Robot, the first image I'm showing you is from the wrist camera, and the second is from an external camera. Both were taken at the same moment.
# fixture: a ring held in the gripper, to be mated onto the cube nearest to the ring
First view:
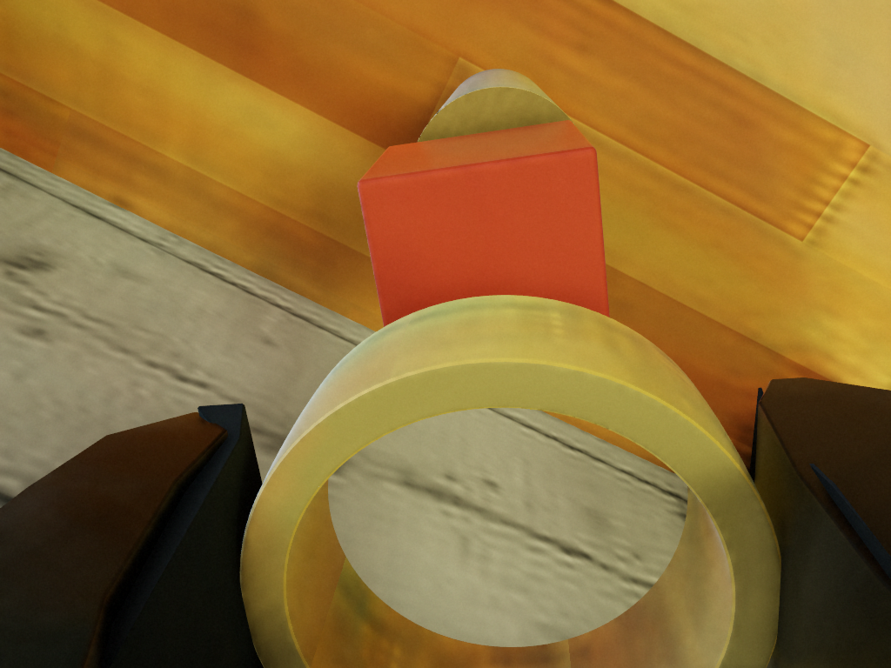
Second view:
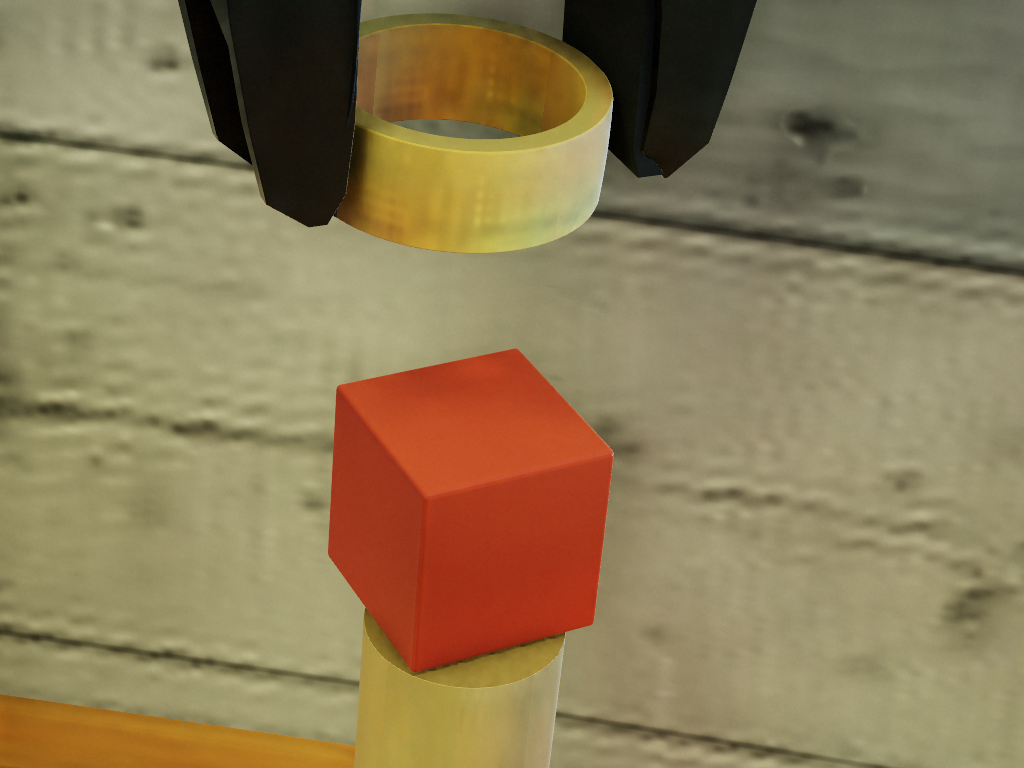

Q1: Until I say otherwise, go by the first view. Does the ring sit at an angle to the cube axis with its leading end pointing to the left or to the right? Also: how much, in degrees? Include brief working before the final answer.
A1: Leading end at (504, 502)
10 mm back along its center line: (504, 570)
If it were straight, that would be at (506, 571)
The difference has a component of 1.9 px to the left
At about 12.35 px/mm, that's 1.9 / 12.35 = 0.2 mm
Its tail end leans asin(0.2 / 10) = 1° that way, so its leading end points to the right
=> Right, 1°

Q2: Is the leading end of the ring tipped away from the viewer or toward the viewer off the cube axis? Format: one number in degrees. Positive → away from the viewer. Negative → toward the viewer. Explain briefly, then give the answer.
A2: Leading end at (504, 502)
10 mm back along its center line: (504, 570)
If it were straight, that would be at (506, 571)
The difference has a component of 1.9 px toward the viewer
At about 10.14 px/mm, that's 1.9 / 10.14 = 0.2 mm
Its tail end leans asin(0.2 / 10) = 1° that way, so its leading end points away from the viewer
=> +1

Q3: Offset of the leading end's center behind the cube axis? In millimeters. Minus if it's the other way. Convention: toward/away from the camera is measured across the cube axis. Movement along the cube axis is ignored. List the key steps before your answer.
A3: The first view: leading end at (504, 502), cube at (489, 280)
The second view: leading end at (450, 177), cube at (473, 416)
Let g be the gap along the axis, d the offset away from the first view's camera, and s the offset to the right in the first view
s ≈ 1.5 mm
In the first view it looks 20.7 mm out along the axis: 0.29 g + 0.96 d - 0.03 s = 20.7
In the second view it looks 32.0 mm out along the axis: 0.83 g + 0.51 d - 0.21 s = 32.0
Solving: g = 31.5 mm, d = 12.1 mm
=> +12.1
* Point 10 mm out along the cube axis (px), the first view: (489, 305)
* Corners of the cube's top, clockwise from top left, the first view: (353, 179), (598, 145), (615, 373), (394, 397)
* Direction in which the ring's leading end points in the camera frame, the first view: [0.08, -0.34, 0.94]
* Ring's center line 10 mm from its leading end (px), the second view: (457, 111)
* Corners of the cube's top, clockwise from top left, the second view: (333, 382), (518, 344), (617, 451), (424, 496)
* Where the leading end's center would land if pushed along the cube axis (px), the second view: (435, 371)
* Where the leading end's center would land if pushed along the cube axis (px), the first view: (501, 368)

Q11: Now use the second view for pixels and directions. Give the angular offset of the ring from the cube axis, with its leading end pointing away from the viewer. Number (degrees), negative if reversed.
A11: +1
